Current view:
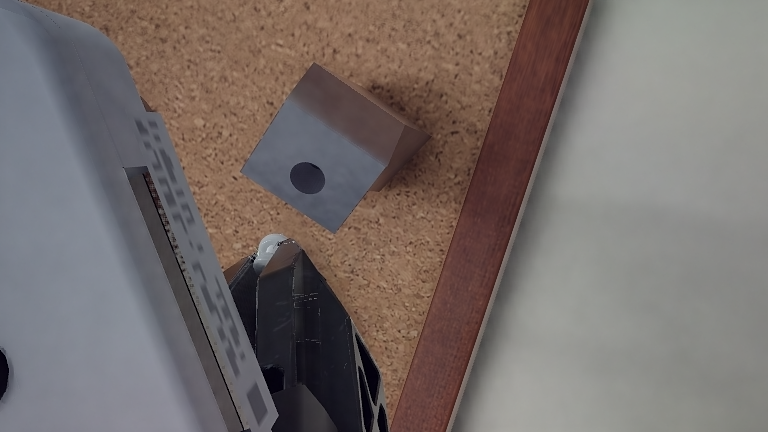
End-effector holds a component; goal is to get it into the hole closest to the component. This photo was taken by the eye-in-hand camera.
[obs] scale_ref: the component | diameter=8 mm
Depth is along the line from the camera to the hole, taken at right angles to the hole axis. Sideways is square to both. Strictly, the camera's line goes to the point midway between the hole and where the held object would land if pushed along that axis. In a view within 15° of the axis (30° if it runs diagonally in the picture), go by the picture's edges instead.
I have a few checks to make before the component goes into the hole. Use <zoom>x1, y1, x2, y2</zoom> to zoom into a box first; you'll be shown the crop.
<zoom>170, 110, 370, 310</zoom>
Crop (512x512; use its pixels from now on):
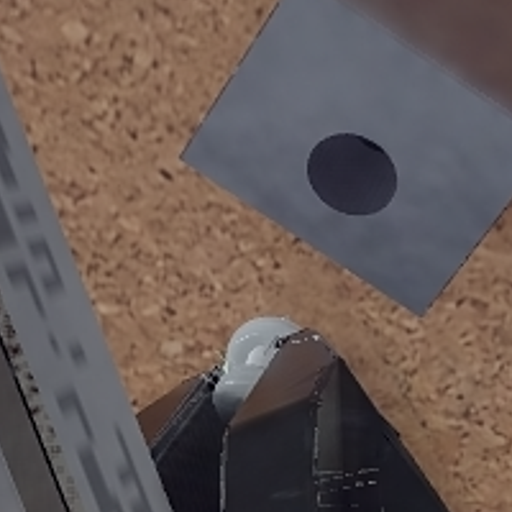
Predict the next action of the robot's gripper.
Tilt the component's back end 3 degrees left and 17 degrees farther from the camera, pivoting on its leading end. Move the component 1.4 mm left and 0.8 mm farther from the camera. Then push it straight in.
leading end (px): (287, 315)
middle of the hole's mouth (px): (352, 175)
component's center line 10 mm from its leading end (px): (273, 351)
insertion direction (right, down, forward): [0.20, -0.51, 0.84]
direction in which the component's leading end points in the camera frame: [0.01, -0.31, 0.95]
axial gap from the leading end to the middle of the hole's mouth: 28.0 mm
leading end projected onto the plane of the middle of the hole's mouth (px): (367, 176)
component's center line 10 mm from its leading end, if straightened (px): (254, 372)
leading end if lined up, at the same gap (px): (271, 313)
